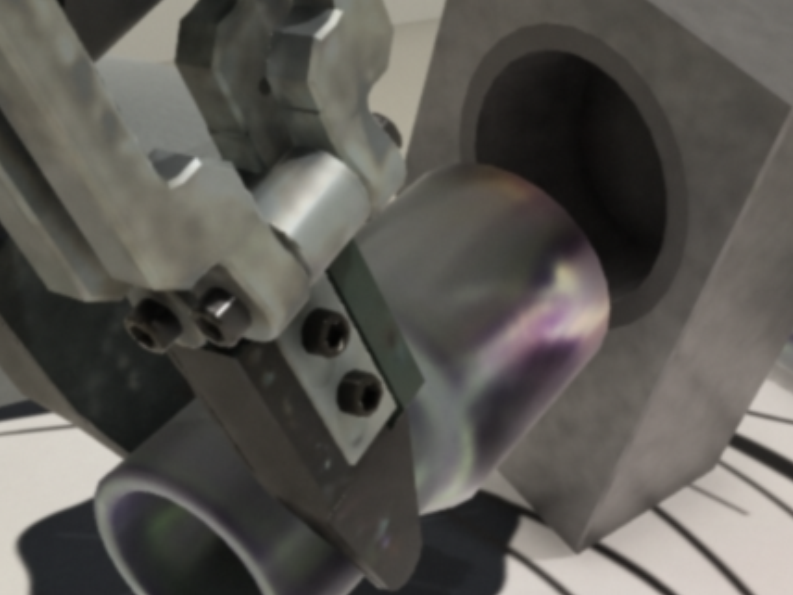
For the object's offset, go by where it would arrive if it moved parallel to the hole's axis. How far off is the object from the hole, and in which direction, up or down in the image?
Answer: 11 mm down
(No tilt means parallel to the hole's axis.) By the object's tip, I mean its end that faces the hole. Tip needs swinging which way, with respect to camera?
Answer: Toward the camera.
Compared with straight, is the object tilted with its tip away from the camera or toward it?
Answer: It's tilted with its tip away from the camera.
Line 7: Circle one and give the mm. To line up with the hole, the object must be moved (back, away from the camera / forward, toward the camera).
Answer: Forward, toward the camera, 6 mm
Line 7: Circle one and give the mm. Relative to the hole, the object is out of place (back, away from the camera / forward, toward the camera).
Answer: Back, away from the camera, 6 mm
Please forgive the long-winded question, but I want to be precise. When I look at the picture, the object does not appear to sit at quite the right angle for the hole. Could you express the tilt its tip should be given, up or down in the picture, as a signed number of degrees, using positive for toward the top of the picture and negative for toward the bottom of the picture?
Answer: -15°
